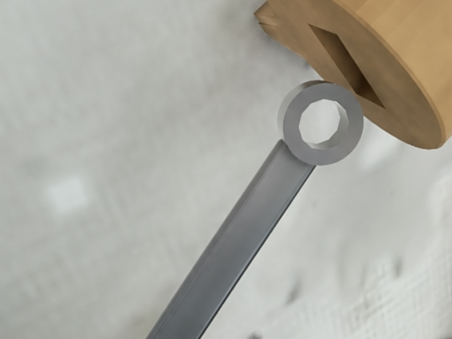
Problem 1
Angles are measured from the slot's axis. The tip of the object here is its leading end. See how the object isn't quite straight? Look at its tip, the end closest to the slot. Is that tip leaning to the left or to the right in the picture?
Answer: Left
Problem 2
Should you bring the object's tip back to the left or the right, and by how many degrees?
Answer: The right, 11°
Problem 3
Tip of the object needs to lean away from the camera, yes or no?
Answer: Yes
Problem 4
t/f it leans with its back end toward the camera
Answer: false
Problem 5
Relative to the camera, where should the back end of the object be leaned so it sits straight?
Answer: Toward the camera
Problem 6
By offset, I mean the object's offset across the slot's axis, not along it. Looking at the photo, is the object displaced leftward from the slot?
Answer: No
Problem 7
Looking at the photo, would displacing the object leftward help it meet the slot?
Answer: Yes
